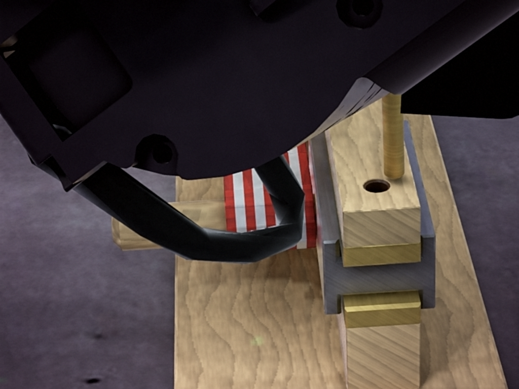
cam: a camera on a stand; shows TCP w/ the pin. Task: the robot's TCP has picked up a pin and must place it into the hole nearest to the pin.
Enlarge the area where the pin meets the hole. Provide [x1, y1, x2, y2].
[350, 80, 490, 220]
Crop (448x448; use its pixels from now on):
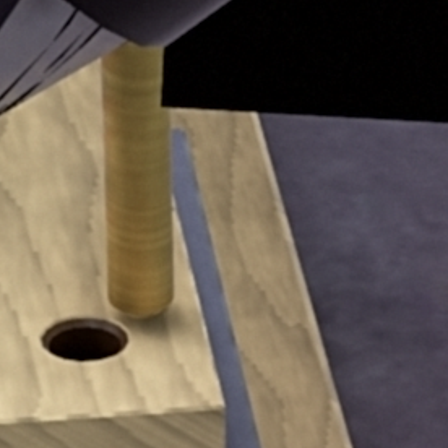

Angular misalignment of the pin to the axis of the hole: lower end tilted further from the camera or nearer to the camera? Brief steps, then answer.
If it were straight, the pin would be seen about 59° from end-on
It's seen about 53° from end-on
Its top leans 59 - 53 = 6° nearer to the camera, so its lower end points further from the camera
Answer: further

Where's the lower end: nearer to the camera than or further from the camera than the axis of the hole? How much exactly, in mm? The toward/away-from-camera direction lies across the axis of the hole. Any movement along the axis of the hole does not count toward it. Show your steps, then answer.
Lower end at [141, 307], hole at [84, 338]
Gap along the axis ≈ 0.8 mm
Pushed straight in, it lands at [141, 314]
Its miss has a component of 22.7 px further from the camera
Scale that way ≈ 5.72 px/mm
Offset = 22.7 / 5.72 = 4.0 mm
Answer: further, 4.0 mm

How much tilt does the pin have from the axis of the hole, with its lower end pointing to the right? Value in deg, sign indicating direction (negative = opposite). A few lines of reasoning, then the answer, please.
Lower end at [141, 307]
20 mm back along its center line: [136, 123]
If it were straight, that would be at [139, 111]
The difference has a component of 3.1 px to the left
At about 11.47 px/mm, that's 3.1 / 11.47 = 0.3 mm
Its top leans asin(0.3 / 20) = 1° that way, so its lower end points to the right
Answer: 1

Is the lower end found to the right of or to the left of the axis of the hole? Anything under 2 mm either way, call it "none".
right

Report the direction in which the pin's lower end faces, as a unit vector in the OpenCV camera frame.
[0.07, 0.80, 0.60]

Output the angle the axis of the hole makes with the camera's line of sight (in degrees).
59°
